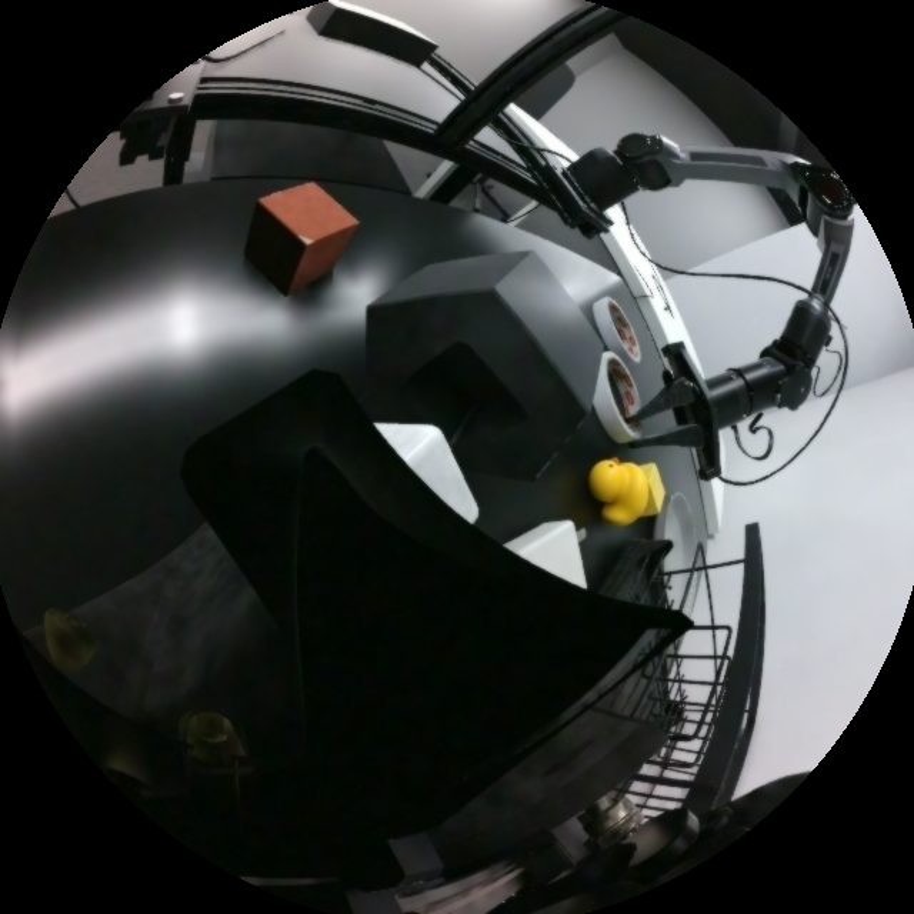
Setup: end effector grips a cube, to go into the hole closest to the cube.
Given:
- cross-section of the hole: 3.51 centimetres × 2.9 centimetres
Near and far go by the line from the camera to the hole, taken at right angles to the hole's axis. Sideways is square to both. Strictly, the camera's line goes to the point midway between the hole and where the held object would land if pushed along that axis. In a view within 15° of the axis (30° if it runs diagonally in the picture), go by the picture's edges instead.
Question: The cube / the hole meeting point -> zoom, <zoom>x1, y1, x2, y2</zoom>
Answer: <zoom>310, 240, 600, 530</zoom>
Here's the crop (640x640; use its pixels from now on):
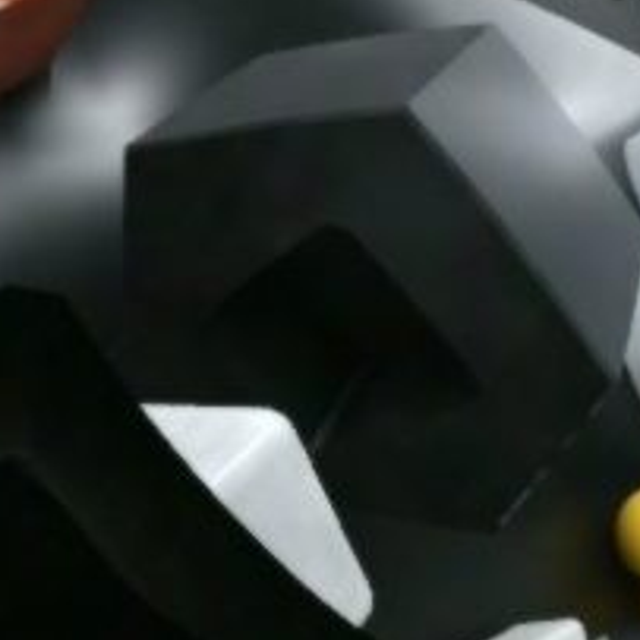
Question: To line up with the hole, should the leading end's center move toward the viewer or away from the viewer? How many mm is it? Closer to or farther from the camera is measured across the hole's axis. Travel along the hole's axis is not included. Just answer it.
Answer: 0.4 mm toward
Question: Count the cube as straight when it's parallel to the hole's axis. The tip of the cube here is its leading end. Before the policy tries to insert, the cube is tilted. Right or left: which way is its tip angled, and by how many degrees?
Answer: Right, 9.4 degrees
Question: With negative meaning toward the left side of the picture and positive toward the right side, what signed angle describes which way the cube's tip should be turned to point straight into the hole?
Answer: -9.4°
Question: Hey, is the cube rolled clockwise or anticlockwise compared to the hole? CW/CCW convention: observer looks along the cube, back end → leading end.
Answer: Clockwise
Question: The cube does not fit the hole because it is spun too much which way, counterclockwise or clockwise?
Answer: clockwise
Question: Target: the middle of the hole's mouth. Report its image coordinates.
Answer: (325,357)
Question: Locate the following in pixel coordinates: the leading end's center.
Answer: (235,493)
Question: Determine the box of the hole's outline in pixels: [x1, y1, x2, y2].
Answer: [186, 214, 490, 460]
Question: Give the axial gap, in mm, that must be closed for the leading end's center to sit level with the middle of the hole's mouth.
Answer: 24.3 mm
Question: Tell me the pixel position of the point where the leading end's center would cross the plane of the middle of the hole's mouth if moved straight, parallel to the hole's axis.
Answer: (325,359)
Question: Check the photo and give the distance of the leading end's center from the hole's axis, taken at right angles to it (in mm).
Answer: 0.5
